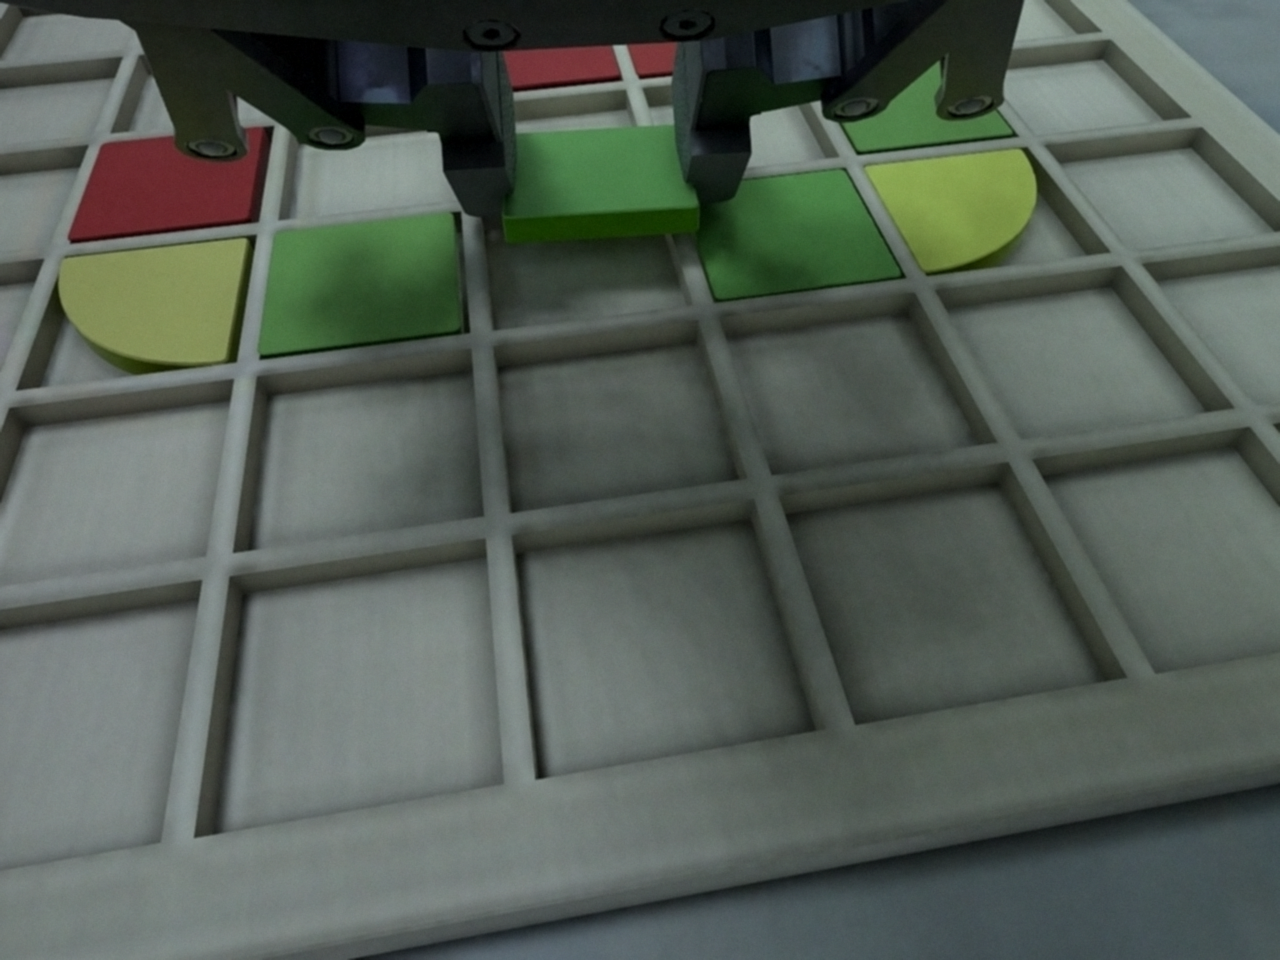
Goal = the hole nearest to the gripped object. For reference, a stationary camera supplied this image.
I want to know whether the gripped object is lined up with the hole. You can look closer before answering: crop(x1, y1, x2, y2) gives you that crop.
crop(390, 40, 780, 430)
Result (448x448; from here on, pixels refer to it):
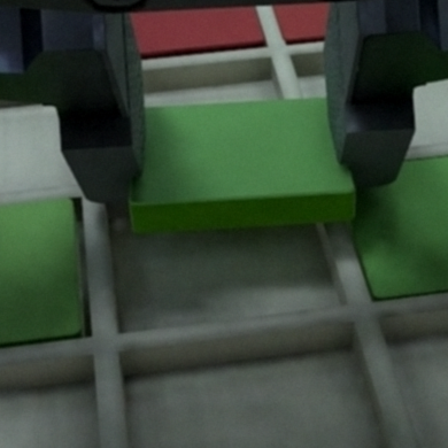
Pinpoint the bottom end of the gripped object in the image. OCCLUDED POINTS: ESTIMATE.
[240, 174]
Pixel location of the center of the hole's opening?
[218, 246]
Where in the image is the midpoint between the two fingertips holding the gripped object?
[236, 114]
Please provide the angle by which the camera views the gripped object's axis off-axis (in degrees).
63 deg
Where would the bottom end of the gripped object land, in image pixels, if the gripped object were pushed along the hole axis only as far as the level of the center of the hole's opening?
[241, 198]
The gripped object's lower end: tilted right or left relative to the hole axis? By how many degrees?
0 deg
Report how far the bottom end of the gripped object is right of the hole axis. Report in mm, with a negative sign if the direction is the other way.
3.3
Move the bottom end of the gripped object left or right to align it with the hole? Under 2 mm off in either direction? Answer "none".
left
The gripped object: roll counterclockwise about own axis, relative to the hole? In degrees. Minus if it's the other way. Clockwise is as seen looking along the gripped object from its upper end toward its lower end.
-5
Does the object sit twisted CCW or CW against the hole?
It sits twisted 5° CW.
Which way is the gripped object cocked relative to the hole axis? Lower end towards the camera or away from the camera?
towards
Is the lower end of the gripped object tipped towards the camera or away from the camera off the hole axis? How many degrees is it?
towards, 7 deg
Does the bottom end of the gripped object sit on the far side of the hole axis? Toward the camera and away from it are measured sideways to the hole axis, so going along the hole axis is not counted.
yes
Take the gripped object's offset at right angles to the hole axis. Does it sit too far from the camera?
Yes.
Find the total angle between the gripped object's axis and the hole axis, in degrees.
7 deg
